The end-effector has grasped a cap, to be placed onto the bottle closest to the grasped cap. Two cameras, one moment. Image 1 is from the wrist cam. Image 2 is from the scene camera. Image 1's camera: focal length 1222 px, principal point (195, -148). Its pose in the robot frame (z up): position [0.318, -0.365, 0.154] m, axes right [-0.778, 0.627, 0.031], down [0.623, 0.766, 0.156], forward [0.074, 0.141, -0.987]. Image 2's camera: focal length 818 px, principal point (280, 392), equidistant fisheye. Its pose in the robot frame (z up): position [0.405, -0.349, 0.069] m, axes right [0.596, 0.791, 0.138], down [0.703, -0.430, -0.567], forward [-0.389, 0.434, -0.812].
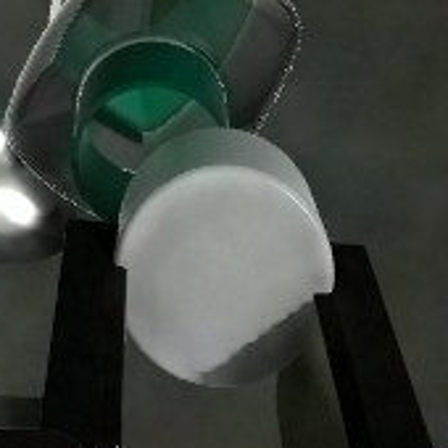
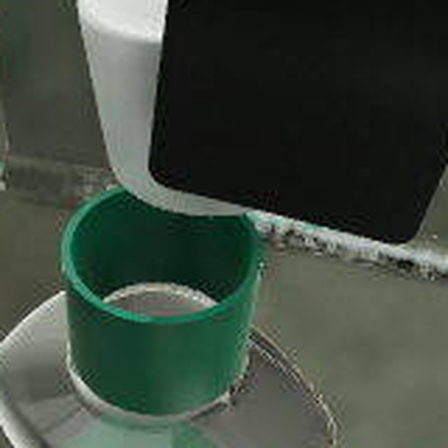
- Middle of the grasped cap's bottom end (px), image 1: (217, 226)
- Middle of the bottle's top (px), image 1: (152, 158)
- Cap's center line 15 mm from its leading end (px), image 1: (222, 267)
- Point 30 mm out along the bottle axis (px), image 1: (151, 279)
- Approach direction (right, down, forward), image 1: [-0.03, -0.16, 0.99]
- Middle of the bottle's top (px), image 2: (162, 245)
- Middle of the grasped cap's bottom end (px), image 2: (225, 136)
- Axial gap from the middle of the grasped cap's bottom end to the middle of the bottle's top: 8.4 mm
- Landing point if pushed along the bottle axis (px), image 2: (218, 199)
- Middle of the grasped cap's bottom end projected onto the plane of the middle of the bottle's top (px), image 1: (214, 195)
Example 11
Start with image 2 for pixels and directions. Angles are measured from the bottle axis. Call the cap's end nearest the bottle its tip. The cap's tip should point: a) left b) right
a
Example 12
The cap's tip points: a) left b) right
b
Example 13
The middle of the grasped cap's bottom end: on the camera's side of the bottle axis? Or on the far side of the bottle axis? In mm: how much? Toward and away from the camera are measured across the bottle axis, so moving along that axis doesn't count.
Far side, 7.5 mm
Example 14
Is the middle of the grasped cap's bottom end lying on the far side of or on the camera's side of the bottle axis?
Far side
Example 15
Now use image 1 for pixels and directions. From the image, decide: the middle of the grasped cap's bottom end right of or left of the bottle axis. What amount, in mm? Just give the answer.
Right, 7.5 mm
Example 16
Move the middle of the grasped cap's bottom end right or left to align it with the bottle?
Left
